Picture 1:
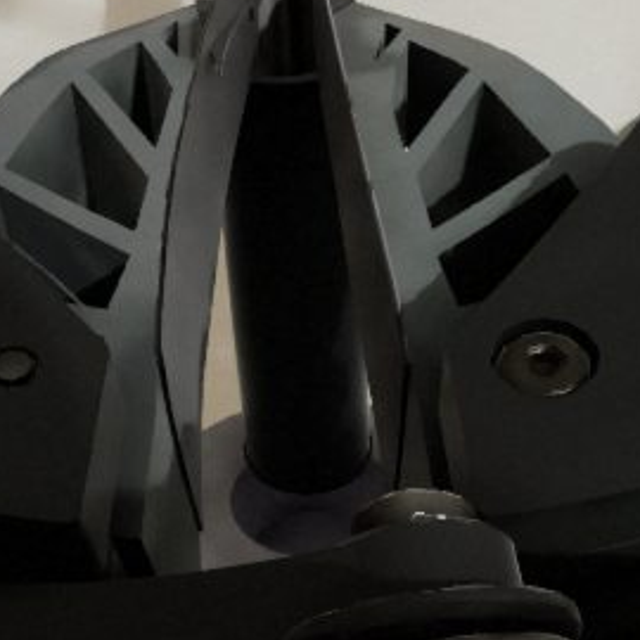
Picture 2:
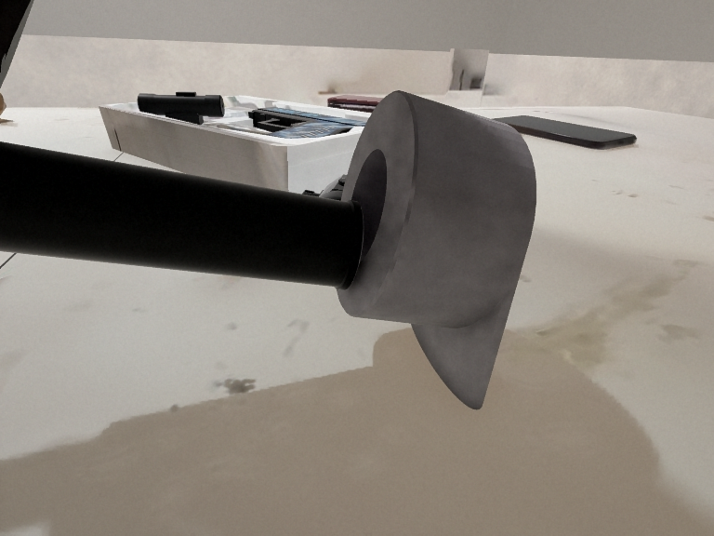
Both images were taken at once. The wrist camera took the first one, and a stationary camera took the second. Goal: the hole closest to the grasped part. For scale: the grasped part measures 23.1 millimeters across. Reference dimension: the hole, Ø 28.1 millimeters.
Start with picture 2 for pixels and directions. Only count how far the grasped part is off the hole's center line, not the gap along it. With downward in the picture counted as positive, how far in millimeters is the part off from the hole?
+10 mm

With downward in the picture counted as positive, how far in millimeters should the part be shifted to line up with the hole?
-10 mm

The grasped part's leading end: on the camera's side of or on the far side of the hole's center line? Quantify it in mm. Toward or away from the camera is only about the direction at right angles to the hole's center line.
far side, 3 mm

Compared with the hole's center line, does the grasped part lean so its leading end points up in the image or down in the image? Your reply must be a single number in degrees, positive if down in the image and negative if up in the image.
-2

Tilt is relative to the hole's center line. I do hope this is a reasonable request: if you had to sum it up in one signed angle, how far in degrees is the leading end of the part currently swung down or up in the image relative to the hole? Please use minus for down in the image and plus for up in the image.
+2°

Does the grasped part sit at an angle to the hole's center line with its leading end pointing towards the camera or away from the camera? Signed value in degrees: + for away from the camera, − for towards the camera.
0

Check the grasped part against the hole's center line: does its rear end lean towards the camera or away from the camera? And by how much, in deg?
0°

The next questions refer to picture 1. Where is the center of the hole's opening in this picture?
(312, 497)

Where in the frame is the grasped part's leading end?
(308, 451)

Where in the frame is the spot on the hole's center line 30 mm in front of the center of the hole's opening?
(305, 384)

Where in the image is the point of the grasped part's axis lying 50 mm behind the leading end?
(294, 237)

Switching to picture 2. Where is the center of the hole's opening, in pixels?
(364, 206)

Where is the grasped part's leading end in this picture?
(350, 245)

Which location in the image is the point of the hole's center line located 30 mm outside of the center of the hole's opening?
(239, 180)

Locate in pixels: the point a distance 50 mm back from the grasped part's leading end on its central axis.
(134, 215)

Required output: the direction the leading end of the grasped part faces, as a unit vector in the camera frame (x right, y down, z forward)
[0.95, 0.12, 0.28]

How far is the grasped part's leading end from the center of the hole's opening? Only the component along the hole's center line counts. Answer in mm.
1 mm

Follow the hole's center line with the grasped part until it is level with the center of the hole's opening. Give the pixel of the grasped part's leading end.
(352, 246)

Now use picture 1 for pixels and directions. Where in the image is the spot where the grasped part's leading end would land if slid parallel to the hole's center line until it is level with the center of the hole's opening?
(308, 454)

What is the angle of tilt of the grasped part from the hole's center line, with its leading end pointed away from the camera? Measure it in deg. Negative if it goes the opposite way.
-2
